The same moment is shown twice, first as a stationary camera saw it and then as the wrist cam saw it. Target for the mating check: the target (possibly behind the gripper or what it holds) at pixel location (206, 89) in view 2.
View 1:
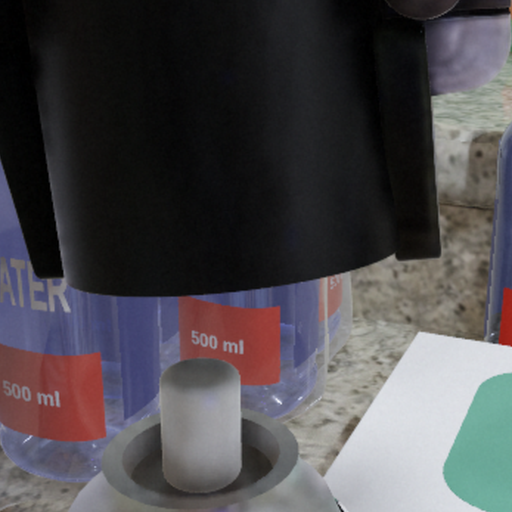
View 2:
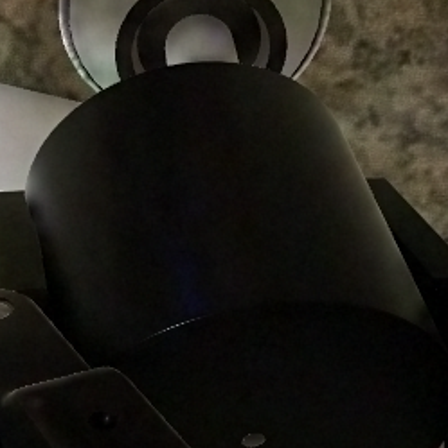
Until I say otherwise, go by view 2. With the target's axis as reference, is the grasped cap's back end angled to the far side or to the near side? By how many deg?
Far side, 10 degrees
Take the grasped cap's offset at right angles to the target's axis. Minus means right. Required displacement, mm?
-5.9 mm
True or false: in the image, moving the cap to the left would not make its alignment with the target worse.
False
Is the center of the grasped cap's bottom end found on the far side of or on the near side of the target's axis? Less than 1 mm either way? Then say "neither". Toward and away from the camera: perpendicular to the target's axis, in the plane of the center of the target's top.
Far side
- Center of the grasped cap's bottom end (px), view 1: (238, 258)
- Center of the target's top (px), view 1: (199, 371)
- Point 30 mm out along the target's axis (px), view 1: (194, 178)
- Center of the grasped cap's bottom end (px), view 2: (184, 192)
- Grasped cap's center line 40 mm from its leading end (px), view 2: (241, 398)
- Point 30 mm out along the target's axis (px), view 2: (224, 188)
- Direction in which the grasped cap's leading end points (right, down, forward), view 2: [-0.05, -0.66, 0.75]
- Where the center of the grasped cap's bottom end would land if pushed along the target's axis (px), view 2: (178, 145)
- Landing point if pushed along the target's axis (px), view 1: (239, 342)
